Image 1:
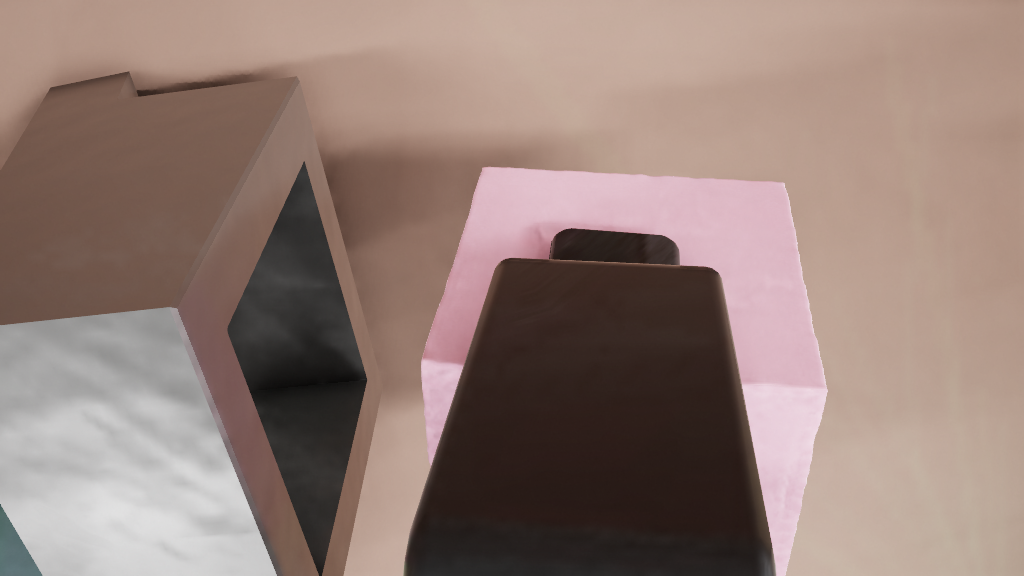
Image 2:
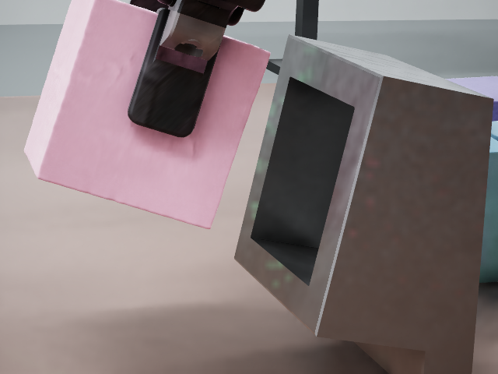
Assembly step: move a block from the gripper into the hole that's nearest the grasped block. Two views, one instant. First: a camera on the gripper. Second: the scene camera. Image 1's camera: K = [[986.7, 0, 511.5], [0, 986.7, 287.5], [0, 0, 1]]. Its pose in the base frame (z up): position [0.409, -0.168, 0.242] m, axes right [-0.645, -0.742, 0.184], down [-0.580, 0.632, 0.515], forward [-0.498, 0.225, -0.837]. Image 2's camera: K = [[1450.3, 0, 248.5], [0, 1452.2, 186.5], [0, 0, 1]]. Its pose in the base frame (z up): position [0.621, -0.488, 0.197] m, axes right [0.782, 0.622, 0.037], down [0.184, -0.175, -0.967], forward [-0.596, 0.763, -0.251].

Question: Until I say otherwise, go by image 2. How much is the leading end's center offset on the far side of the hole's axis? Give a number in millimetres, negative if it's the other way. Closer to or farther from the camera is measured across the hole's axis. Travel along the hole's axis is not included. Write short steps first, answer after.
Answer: Image 2: leading end at (224, 130), hole at (299, 176)
Image 1: leading end at (459, 377), hole at (311, 360)
Let g be the gap along the axis, d the offset away from image 2's camera, and s the offset downward in image 2
s ≈ -11.5 mm
In image 2 it looks 28.3 mm out along the axis: 0.92 g + 0.4 d = 28.3
In image 1 it looks 6.2 mm across the axis (down is positive): 0.7 d - 0.71 s = 6.2
Solving: g = 32.0 mm, d = -2.8 mm
Answer: -2.8
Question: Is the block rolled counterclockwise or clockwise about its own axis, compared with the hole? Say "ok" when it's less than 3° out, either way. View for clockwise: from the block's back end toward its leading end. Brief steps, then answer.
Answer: Across its leading end, its midline runs from (196, 214) to (253, 44)
Matched to the hole, that would run from (195, 213) to (253, 44)
So it's rolled about 2° counterclockwise
Answer: ok
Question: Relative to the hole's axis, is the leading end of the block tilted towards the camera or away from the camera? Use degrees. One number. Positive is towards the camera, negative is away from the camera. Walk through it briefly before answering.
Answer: If it were straight, the block would be seen about 70° from end-on
It's seen about 76° from end-on
Its back end leans 76 - 70 = 6° away from the camera, so its leading end points towards the camera
Answer: 6
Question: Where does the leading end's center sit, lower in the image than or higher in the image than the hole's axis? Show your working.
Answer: Leading end at (224, 130), hole at (299, 176)
Gap along the axis ≈ 32.1 mm
Pushed straight in, it lands at (308, 145)
Its miss has a component of 32.4 px up in the image
Scale that way ≈ 2.81 px/mm
Offset = 32.4 / 2.81 = 11.5 mm
Answer: higher
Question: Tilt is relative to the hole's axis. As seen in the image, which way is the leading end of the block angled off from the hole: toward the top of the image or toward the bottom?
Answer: bottom
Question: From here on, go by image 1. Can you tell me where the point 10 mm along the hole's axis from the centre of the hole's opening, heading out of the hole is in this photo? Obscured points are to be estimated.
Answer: (358, 355)
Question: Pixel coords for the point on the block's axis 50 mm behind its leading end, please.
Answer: (722, 394)
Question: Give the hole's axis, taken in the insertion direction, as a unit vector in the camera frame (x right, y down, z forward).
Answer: [-0.99, 0.10, 0.10]
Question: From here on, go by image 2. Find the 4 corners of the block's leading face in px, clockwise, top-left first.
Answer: (234, 36), (273, 53), (213, 233), (181, 197)
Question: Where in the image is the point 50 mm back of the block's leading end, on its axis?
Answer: (87, 86)
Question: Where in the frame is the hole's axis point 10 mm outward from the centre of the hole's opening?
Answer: (273, 172)
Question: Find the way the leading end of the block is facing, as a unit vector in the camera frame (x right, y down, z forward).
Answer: [0.92, 0.28, 0.27]
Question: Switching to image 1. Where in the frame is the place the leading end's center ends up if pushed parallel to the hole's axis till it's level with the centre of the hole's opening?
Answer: (299, 393)
